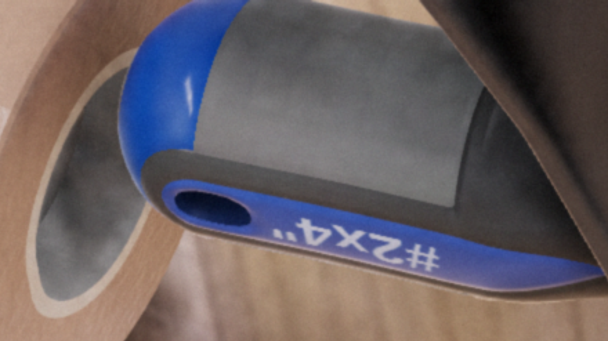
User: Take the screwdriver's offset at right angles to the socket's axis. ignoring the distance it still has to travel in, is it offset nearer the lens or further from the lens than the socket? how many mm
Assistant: nearer the lens, 12.5 mm

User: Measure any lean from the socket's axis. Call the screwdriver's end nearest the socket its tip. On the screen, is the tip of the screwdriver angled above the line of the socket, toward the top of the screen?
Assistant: No

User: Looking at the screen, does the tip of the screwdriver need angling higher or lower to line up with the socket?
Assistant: Higher

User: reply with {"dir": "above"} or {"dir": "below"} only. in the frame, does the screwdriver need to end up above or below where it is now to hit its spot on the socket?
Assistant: {"dir": "below"}
